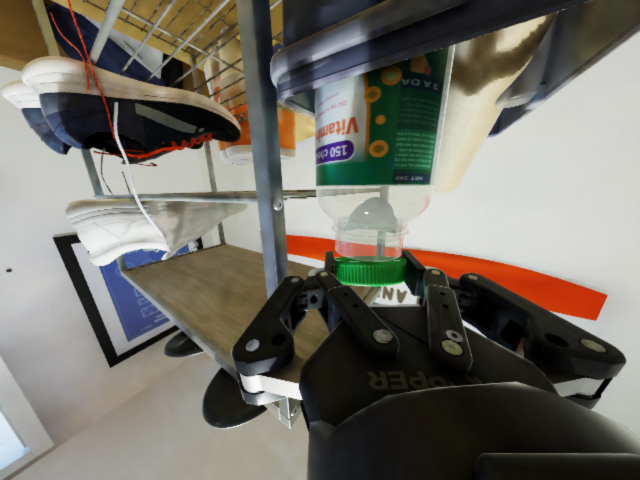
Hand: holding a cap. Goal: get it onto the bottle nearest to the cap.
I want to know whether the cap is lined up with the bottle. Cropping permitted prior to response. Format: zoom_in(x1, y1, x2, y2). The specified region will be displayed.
zoom_in(320, 210, 460, 350)
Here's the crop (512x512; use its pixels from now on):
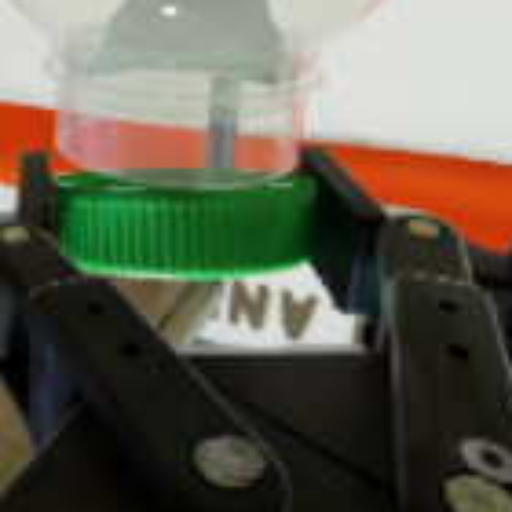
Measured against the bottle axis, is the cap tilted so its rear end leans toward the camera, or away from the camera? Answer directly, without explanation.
toward
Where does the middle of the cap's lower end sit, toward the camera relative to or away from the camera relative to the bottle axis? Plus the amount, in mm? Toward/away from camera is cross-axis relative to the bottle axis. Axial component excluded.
Unclear from this view: somewhere between 3.0 mm toward and 8.0 mm away. A closer look or another angle would help.
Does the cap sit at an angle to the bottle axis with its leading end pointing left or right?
left
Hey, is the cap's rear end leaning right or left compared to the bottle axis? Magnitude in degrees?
right, 5 deg
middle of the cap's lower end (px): [170, 177]
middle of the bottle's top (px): [172, 146]
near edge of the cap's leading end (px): [166, 189]
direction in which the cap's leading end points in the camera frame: [-0.02, -1.00, 0.02]
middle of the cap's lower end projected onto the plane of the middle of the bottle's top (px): [172, 138]
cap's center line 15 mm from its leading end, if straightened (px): [167, 237]
